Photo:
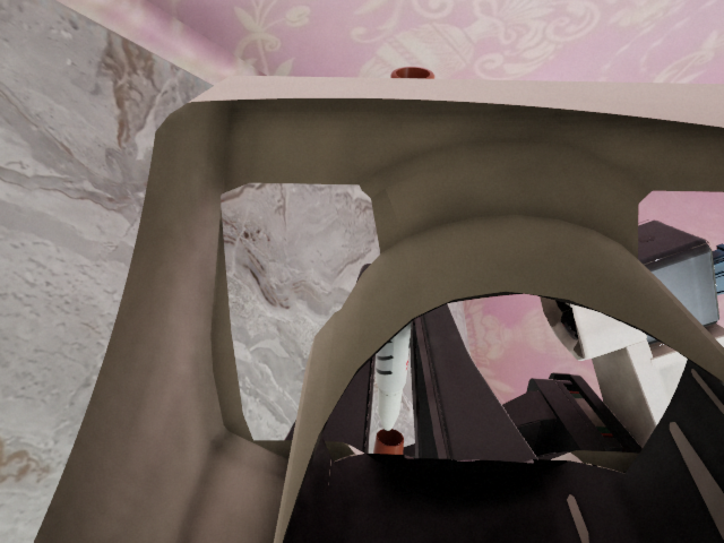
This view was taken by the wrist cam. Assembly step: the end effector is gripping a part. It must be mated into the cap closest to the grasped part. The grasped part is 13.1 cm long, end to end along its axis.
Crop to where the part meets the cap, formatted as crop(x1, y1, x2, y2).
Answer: crop(310, 330, 450, 470)
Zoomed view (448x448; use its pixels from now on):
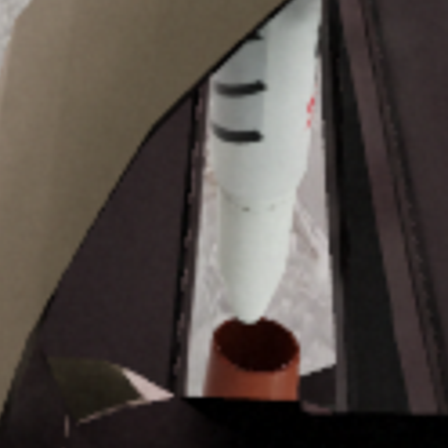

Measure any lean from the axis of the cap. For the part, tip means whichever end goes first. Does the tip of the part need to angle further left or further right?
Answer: Further left

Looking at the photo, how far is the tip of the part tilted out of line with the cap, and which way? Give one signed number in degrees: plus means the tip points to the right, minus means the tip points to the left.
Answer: 2°

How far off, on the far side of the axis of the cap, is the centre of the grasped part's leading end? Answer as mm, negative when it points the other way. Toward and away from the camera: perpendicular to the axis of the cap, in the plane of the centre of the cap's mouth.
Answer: -2.1

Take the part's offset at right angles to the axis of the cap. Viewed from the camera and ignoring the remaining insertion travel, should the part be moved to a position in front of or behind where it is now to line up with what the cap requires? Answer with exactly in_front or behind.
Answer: behind

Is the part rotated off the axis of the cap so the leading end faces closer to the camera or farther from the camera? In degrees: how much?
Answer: farther, 23 deg

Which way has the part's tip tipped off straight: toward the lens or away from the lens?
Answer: Away from the lens, by 23°.
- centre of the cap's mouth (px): (255, 344)
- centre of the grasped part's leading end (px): (246, 319)
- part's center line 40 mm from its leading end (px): (261, 110)
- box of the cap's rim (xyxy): [216, 318, 294, 370]
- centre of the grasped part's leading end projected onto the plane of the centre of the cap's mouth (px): (242, 353)
